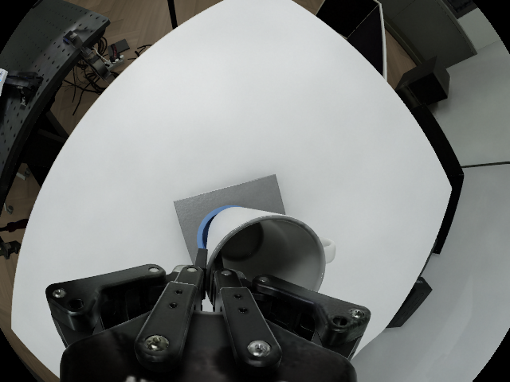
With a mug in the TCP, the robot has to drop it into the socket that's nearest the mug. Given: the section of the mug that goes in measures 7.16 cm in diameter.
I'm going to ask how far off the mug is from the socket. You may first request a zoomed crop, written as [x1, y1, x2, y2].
[160, 200, 290, 330]
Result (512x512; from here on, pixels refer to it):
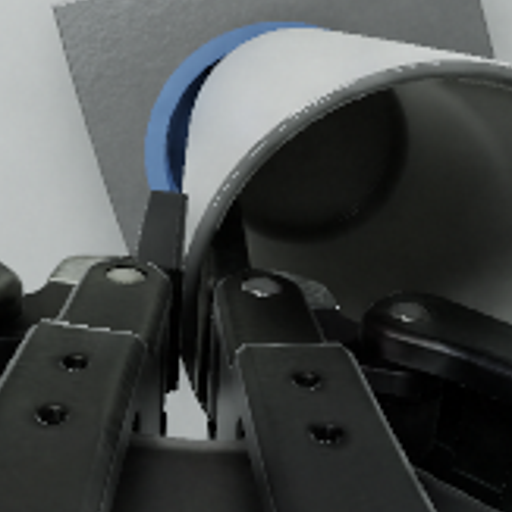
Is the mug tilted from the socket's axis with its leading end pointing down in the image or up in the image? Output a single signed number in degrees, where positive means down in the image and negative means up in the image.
-2
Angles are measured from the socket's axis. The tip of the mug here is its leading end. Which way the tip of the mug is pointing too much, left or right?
It points too much to the left.
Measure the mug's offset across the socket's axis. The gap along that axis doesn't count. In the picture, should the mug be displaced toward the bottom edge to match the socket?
Yes
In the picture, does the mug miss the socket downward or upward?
It misses upward in the picture.
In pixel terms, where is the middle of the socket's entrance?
[282, 157]
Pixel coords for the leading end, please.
[300, 136]
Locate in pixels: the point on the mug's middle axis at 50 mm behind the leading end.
[334, 181]
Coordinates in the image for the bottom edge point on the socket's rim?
[284, 266]
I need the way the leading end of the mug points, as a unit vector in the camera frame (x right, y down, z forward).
[-0.26, -0.02, 0.96]
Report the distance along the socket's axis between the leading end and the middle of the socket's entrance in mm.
Can't tell exactly from nearly end-on: probably 1 to 28 mm. A look from the side would settle it.
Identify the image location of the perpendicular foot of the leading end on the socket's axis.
[283, 160]
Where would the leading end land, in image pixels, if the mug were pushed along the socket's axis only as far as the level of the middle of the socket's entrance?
[298, 133]
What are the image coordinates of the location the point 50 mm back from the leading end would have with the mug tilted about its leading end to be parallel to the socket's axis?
[319, 174]
